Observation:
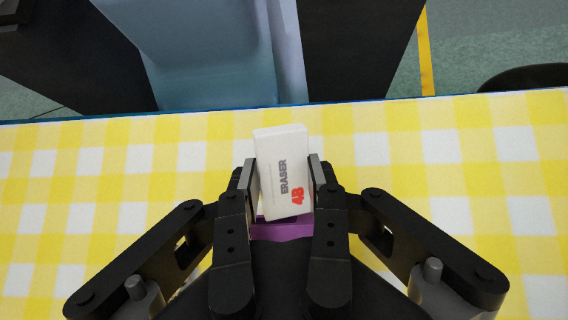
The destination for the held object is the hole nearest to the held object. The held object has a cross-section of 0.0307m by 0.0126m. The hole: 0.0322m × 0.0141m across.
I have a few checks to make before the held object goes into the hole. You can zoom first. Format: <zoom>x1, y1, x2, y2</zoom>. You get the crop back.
<zoom>220, 110, 380, 270</zoom>
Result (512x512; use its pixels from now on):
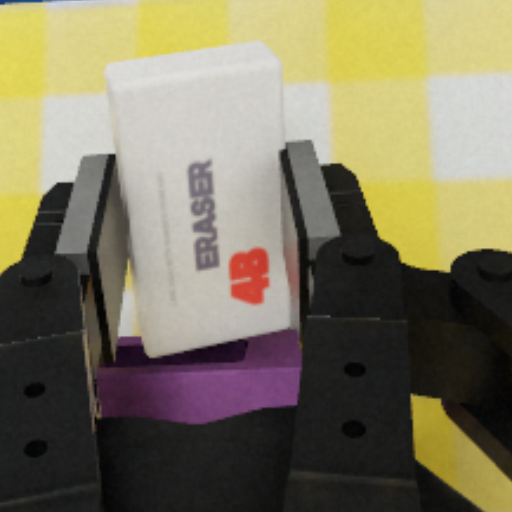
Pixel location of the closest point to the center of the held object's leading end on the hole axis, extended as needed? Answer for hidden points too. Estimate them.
x=168, y=328
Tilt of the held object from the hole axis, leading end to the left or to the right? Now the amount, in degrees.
0°
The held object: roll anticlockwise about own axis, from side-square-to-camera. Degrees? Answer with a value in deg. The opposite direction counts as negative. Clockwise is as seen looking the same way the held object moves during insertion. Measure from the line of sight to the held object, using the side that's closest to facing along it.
+11
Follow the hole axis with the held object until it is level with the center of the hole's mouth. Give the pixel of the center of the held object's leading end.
x=216, y=353
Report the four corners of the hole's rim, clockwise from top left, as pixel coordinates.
x=105, y=346, x=248, y=339, x=243, y=362, x=89, y=368
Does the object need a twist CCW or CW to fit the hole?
It needs a 19° twist CW.
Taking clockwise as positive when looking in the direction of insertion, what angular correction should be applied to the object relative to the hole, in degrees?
19°
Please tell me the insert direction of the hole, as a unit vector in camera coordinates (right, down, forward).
[0.09, 0.99, 0.11]
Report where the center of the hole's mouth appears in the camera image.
x=171, y=353
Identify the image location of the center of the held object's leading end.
x=214, y=328
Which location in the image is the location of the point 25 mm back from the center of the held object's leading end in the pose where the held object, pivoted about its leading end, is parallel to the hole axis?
x=203, y=210
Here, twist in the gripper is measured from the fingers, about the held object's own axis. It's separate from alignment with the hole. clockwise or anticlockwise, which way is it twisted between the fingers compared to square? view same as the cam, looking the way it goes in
anticlockwise
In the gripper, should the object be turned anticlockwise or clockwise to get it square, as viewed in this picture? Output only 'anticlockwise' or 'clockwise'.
clockwise
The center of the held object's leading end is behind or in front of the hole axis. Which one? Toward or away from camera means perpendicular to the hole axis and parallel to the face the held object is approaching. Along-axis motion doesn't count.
In front
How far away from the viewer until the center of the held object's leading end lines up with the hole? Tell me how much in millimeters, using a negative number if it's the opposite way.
+2.8
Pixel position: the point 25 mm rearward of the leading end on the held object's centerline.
x=205, y=225
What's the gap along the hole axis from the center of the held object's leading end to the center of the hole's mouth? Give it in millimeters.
5.5 mm
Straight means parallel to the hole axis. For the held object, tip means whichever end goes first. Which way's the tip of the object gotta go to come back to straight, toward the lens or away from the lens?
Toward
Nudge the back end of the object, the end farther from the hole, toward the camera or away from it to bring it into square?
Away from it
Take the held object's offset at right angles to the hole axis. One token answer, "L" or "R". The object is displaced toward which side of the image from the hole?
R
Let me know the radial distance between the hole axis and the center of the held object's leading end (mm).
9.9
